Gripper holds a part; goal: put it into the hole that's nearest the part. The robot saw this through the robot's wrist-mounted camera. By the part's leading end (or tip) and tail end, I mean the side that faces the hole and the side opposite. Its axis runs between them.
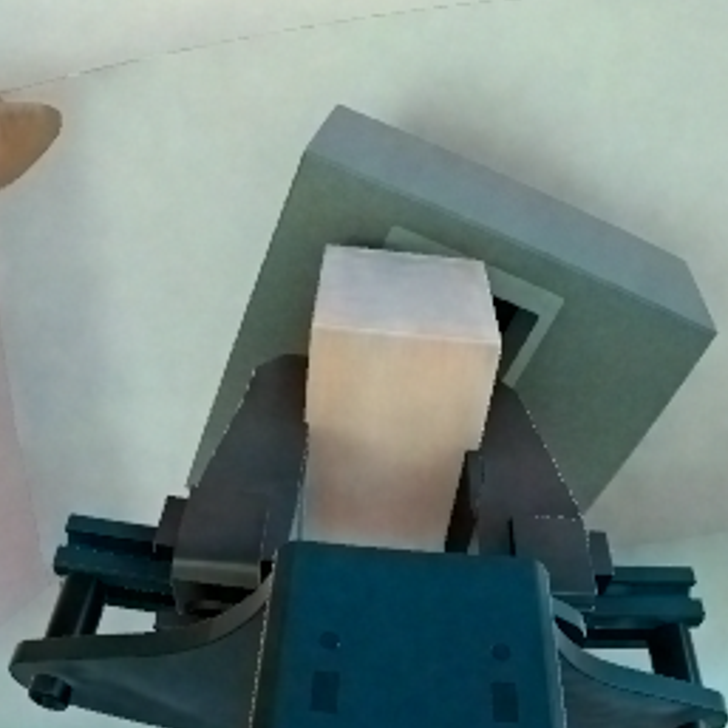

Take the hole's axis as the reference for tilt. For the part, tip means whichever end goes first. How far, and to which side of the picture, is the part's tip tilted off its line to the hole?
7° to the left

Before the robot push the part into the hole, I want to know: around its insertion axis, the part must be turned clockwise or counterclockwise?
Clockwise

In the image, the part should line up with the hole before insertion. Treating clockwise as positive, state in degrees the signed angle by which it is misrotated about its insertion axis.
-16°

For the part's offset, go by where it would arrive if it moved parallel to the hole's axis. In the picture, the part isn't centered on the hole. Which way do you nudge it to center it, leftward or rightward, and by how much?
Rightward, 5 mm

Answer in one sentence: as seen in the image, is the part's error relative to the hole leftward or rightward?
Its error is leftward.

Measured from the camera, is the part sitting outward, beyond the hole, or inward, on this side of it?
Inward

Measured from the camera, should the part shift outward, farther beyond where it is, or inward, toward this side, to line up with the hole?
Outward

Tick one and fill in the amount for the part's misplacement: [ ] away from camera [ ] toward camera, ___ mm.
Toward camera, 6 mm
